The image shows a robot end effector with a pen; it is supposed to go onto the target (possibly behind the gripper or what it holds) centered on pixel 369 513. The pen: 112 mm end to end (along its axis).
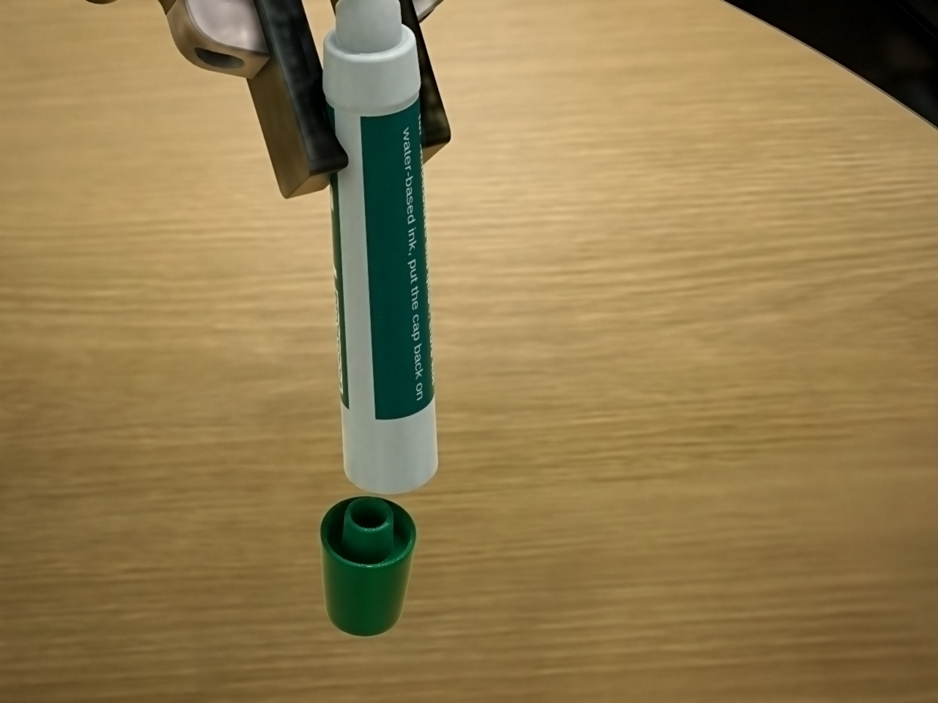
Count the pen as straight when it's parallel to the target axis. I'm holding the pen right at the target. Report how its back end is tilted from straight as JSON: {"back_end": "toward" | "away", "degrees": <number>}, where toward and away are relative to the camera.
{"back_end": "away", "degrees": 11}
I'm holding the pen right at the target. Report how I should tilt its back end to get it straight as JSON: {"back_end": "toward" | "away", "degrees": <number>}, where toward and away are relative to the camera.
{"back_end": "toward", "degrees": 11}
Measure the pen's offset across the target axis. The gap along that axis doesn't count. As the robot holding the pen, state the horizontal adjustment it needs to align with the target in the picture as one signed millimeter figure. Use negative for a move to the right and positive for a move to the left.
+3.8 mm
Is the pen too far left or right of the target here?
right
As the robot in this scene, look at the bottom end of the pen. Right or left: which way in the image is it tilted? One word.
right
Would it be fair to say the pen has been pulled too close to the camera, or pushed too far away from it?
pushed
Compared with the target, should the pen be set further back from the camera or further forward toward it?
Further forward
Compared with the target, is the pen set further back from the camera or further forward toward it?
Further back
